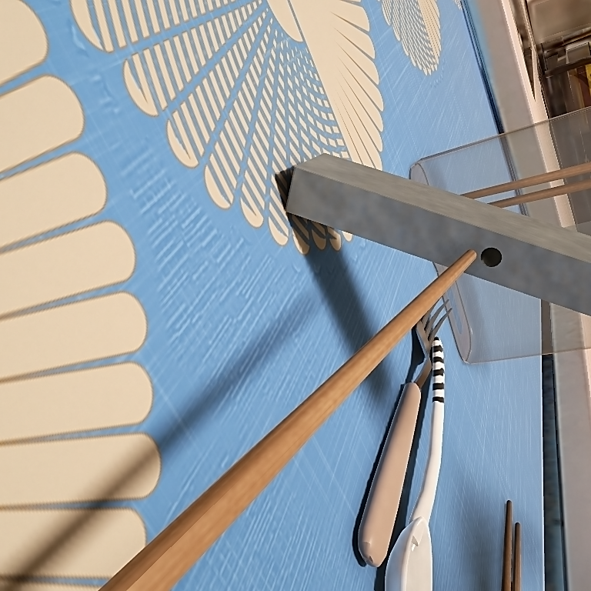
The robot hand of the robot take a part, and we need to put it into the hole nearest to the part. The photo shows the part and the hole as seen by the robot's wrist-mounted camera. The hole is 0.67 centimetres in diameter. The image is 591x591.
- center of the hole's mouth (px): (491, 257)
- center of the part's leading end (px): (471, 253)
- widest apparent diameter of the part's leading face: 12 px
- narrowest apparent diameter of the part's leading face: 10 px
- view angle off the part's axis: 26.6 degrees
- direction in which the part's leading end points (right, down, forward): [0.54, -0.38, 0.76]
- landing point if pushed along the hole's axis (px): (473, 250)
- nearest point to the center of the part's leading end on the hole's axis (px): (489, 261)
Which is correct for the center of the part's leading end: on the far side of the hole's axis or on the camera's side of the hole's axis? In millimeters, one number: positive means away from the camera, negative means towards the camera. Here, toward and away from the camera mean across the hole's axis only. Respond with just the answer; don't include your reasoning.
-0.2
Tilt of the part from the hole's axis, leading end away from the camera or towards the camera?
towards
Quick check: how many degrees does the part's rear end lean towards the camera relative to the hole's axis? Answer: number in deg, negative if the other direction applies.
-6.5
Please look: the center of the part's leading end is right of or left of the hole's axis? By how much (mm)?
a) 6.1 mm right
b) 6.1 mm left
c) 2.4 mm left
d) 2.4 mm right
b
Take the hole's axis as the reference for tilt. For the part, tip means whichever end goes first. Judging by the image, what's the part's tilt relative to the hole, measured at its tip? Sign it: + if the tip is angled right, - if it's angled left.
9.3°
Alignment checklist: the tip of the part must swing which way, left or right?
left
